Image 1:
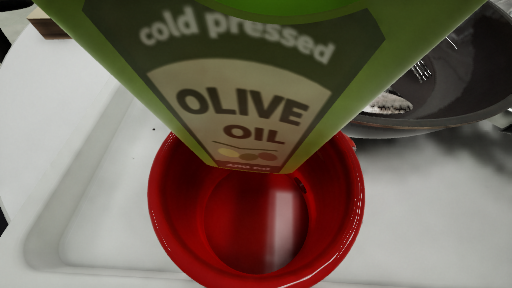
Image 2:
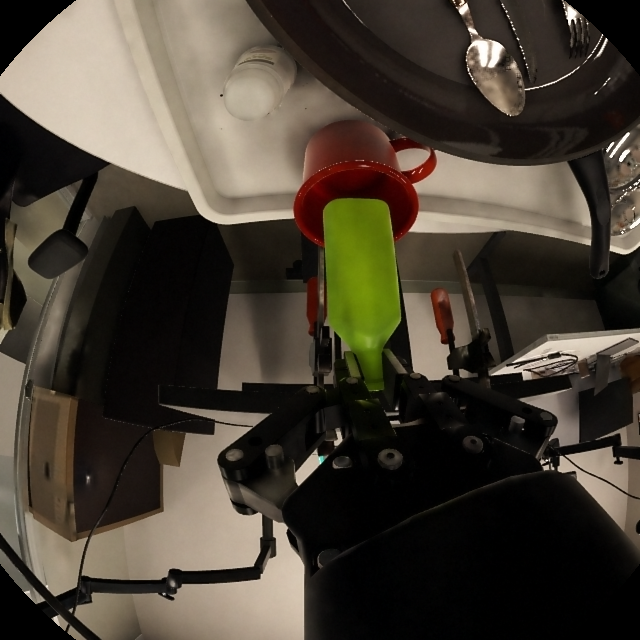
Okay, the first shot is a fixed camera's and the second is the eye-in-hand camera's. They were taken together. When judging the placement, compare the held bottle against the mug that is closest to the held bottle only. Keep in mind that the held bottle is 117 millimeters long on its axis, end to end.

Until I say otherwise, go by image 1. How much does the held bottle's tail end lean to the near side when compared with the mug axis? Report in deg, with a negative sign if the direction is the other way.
16.2
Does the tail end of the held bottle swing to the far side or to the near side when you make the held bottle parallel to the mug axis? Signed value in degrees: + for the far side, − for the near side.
16.2
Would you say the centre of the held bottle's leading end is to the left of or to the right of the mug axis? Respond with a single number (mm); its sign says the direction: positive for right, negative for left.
-1.4
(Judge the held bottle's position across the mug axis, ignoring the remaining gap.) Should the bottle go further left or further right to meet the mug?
right
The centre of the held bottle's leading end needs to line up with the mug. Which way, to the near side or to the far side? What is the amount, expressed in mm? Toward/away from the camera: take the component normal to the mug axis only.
near side, 10.9 mm
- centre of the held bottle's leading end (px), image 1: (252, 139)
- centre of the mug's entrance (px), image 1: (255, 167)
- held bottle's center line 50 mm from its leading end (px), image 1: (252, 61)
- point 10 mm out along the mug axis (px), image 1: (255, 155)
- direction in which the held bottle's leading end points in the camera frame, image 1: [-0.02, 0.29, 0.96]
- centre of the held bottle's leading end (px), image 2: (355, 209)
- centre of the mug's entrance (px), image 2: (356, 215)
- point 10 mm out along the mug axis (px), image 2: (358, 225)
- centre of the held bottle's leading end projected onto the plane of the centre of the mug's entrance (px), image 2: (355, 204)
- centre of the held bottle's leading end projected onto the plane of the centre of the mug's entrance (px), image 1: (252, 145)
